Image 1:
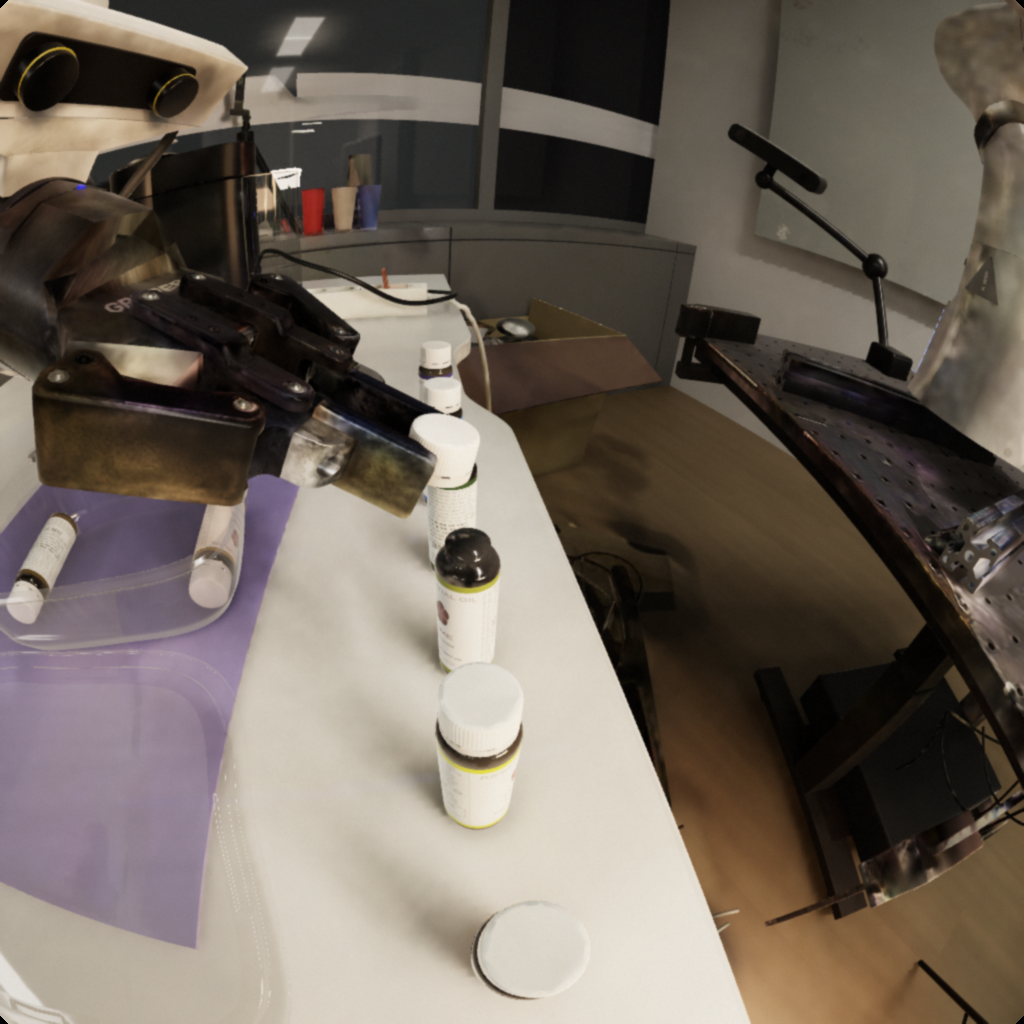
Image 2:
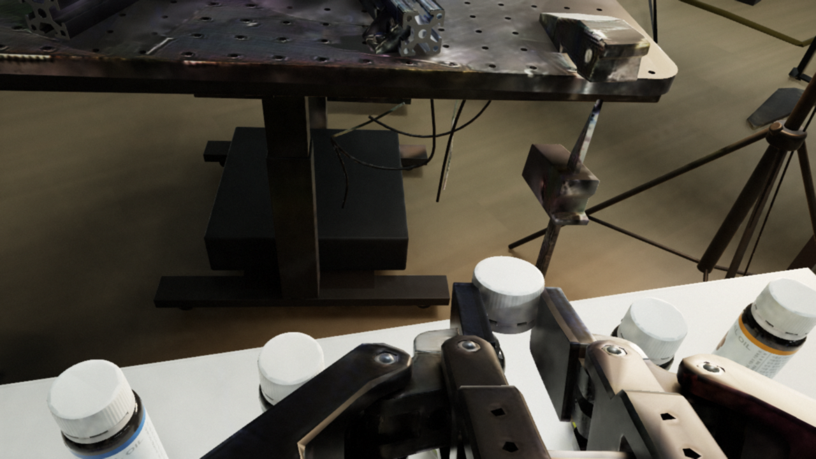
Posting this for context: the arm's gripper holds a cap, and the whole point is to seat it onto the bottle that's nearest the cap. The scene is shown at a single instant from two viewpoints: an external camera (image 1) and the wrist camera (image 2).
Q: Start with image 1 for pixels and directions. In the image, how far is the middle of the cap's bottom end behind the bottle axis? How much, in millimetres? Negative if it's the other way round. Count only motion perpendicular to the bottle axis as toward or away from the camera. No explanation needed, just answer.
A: -0.8

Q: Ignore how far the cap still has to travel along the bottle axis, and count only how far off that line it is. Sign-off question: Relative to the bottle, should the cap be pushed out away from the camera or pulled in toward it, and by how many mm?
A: Out away from the camera, 0.8 mm
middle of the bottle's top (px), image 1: [467, 542]
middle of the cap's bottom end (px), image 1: [437, 467]
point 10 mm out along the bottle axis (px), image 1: [468, 519]
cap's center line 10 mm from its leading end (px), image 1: [443, 440]
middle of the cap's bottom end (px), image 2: [502, 311]
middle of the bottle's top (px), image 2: [477, 344]
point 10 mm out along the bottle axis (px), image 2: [482, 327]
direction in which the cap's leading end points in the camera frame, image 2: [-0.05, 0.86, 0.50]
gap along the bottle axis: 30.6 mm
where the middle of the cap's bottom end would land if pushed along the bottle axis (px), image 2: [486, 368]
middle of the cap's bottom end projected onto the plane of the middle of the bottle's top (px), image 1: [438, 543]
